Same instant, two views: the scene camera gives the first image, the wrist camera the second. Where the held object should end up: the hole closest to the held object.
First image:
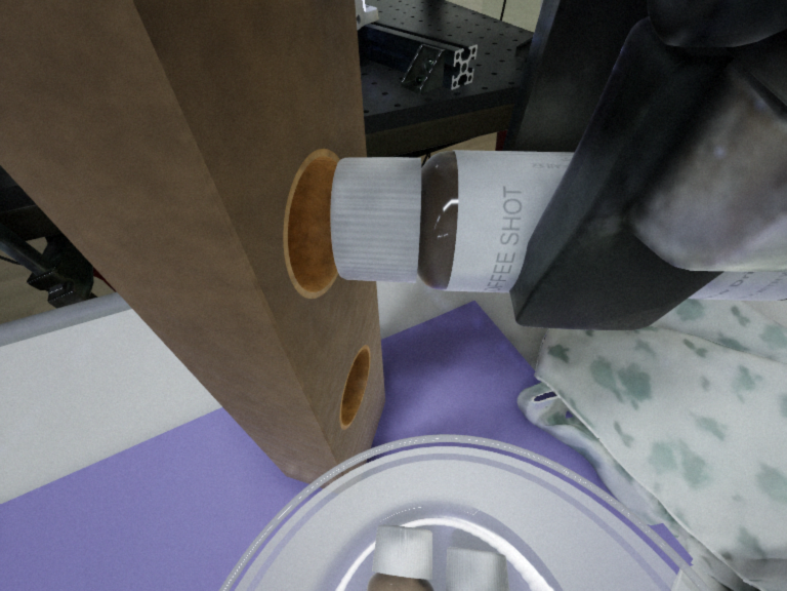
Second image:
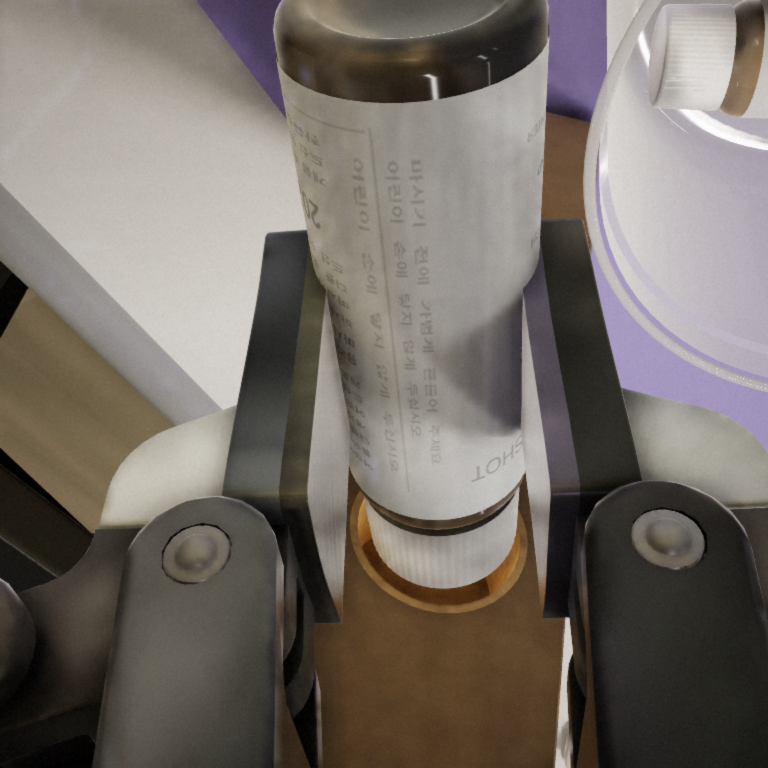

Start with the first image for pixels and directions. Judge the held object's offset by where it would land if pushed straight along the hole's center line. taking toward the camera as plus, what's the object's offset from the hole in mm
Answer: +1.5 mm

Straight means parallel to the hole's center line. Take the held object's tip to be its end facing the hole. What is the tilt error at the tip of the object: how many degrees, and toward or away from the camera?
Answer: 11.5° toward the camera

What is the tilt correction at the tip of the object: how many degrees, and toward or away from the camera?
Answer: 11.5° away from the camera

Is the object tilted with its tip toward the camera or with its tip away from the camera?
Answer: It's tilted 11.5° with its tip toward the camera.

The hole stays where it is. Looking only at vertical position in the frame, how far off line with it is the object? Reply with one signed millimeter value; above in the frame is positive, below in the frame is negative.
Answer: +1.7 mm

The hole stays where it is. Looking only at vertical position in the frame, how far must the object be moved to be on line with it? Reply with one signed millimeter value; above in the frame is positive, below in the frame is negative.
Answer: -1.7 mm

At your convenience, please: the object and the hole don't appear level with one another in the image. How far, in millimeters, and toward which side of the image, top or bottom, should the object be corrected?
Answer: Toward the bottom, 1.7 mm

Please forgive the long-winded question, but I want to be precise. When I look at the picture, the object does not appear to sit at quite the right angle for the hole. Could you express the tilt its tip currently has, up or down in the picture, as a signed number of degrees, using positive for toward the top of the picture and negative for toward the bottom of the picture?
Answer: -7.1°

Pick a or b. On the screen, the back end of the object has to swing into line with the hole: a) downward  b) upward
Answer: a
